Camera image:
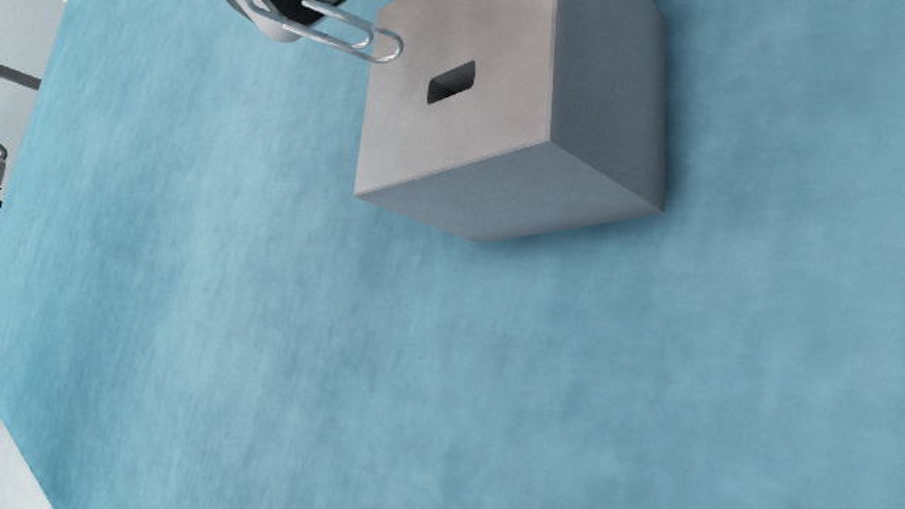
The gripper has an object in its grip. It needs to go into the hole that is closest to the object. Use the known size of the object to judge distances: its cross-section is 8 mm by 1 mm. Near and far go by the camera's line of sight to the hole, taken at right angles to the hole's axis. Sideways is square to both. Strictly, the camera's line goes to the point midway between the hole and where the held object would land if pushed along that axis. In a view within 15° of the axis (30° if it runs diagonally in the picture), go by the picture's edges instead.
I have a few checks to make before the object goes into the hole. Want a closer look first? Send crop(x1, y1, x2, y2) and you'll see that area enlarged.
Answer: crop(260, 0, 590, 330)
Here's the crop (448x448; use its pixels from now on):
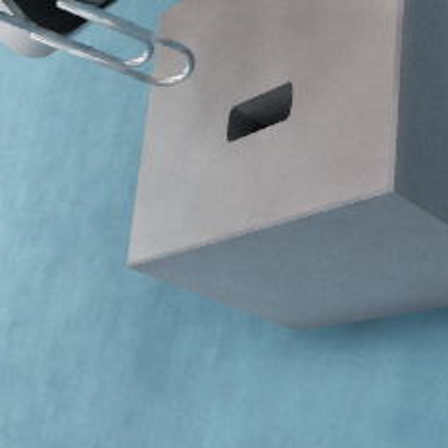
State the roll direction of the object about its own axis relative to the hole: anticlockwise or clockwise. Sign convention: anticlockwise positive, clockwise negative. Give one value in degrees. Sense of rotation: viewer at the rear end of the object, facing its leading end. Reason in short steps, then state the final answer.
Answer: Across its leading end, its midline runs from [176, 88] to [203, 60]
Matched to the hole, that would run from [176, 83] to [203, 65]
So it's rolled about 15° anticlockwise
Final answer: +15
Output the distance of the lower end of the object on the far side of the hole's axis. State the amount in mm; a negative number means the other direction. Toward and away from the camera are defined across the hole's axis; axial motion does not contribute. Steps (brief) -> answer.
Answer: Leading end at [189, 74], hole at [258, 112]
Gap along the axis ≈ 12.7 mm
Pushed straight in, it lands at [256, 115]
Its miss has a component of 0.7 px further from the camera
Scale that way ≈ 4.21 px/mm
Offset = 0.7 / 4.21 = 0.2 mm
Final answer: +0.2
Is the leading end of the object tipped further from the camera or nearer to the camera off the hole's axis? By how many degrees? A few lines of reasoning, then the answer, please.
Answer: If it were straight, the object would be seen about 59° from end-on
It's seen about 59° from end-on
Its rear end leans 59 - 59 = 0°
Final answer: 0 degrees
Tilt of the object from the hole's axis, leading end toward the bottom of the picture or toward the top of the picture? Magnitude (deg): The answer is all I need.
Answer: 8 degrees up
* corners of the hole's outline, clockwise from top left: [229, 108], [294, 79], [290, 118], [225, 144]
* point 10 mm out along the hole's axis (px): [207, 80]
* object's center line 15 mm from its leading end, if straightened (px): [95, 17]
